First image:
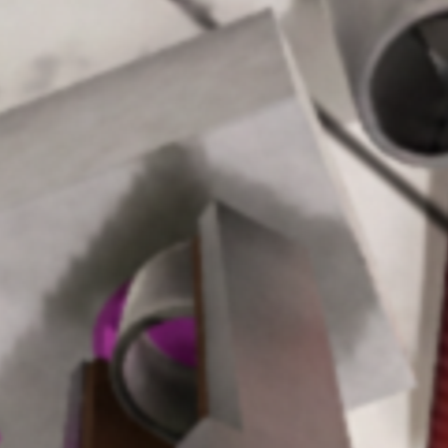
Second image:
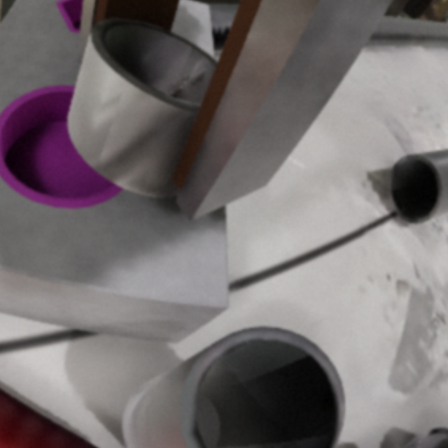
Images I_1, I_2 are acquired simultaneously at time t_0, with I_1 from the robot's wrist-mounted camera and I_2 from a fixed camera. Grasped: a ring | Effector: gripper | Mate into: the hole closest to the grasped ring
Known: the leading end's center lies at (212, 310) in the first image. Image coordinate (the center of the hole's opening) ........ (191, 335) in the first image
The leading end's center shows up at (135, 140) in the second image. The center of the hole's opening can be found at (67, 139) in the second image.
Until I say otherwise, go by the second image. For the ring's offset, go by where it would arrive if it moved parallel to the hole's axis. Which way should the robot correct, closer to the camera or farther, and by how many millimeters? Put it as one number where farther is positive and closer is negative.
+7.7 mm
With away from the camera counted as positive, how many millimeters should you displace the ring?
7.7 mm
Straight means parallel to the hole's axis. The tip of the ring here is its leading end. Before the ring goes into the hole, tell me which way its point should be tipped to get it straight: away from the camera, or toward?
Away
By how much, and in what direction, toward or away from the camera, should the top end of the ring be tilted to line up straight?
10.0° toward the camera
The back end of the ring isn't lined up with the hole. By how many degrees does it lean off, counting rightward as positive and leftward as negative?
+7.8°
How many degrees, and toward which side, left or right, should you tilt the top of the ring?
7.8 degrees, left
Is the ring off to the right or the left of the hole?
It's off to the right.
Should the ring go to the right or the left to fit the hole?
It should go to the left.
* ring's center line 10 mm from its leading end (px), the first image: (203, 348)
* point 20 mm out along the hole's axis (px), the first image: (200, 416)
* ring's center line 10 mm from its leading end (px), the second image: (156, 95)
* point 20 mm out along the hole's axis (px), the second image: (76, 65)
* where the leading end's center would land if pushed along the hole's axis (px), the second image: (122, 180)
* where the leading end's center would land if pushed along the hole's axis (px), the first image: (206, 261)
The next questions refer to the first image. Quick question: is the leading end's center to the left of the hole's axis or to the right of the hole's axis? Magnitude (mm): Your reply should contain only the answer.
3.7 mm right
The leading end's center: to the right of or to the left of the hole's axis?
right
